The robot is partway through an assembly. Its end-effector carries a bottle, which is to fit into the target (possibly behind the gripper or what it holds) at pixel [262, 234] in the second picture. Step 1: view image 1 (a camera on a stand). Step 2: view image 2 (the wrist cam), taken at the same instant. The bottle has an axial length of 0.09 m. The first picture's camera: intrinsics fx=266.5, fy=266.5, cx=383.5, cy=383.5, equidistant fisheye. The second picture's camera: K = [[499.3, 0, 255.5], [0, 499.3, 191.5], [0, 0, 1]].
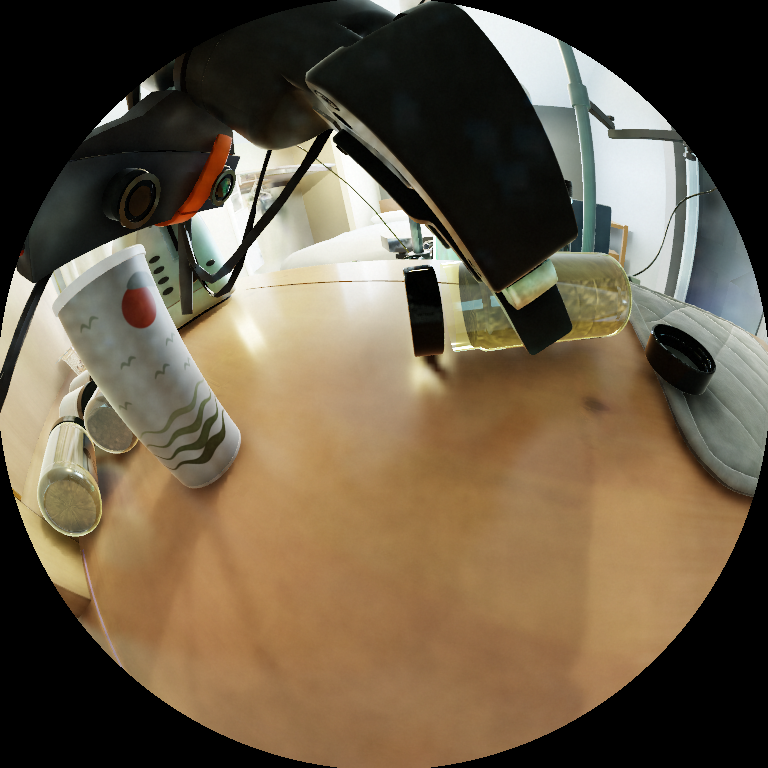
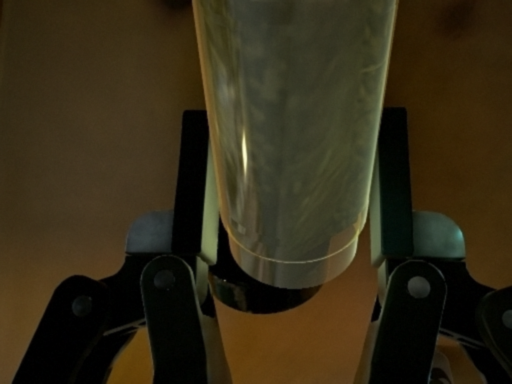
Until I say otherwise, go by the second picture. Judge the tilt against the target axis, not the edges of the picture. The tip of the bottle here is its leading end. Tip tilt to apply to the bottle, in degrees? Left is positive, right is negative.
-2°

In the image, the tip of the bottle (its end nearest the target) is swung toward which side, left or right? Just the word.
left

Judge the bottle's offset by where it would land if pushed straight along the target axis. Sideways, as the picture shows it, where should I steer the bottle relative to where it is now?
Further left

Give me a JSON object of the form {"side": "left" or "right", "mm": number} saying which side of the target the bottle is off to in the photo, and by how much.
{"side": "right", "mm": 9.5}

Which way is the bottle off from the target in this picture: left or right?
right

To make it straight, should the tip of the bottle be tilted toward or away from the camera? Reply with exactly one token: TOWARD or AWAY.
TOWARD

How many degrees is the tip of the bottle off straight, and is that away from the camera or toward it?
3°, away from the camera

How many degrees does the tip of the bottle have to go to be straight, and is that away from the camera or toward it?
3°, toward the camera

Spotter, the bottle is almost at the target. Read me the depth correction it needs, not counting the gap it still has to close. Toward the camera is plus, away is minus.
-5.7 mm
